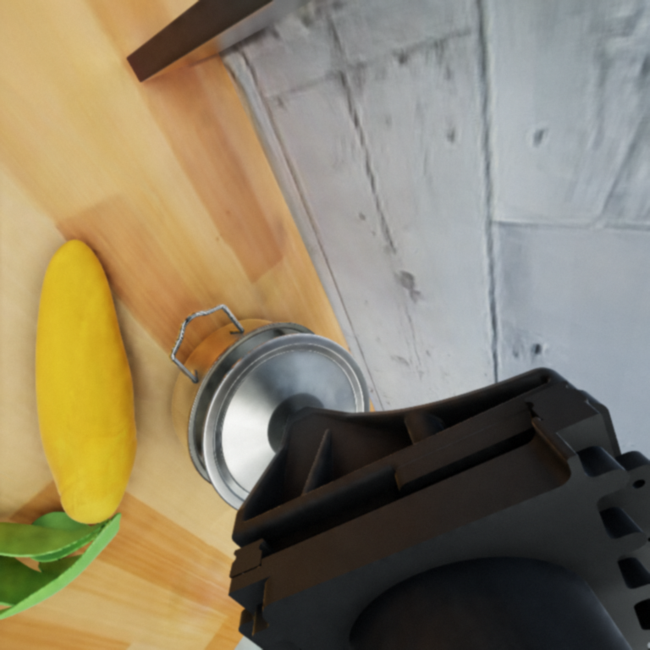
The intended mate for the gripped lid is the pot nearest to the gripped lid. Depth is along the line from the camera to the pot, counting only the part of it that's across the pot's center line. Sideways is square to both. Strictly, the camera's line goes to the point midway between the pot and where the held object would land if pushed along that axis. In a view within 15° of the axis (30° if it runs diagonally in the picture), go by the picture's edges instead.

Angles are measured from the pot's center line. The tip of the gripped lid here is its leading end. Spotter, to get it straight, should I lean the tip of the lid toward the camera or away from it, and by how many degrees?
Toward the camera, 18°
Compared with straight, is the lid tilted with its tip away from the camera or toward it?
It's tilted with its tip away from the camera.
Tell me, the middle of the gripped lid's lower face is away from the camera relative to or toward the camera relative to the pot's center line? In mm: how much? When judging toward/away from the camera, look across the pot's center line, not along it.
Away, 4.2 mm
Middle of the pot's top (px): [272, 406]
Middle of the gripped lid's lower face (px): [295, 424]
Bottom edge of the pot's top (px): [221, 489]
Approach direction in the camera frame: [-0.72, -0.22, 0.66]
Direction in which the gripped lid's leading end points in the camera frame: [-0.53, -0.07, 0.85]
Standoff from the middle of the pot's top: 17.6 mm
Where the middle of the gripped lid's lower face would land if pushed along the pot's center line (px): [275, 411]
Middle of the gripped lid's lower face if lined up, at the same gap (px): [292, 419]
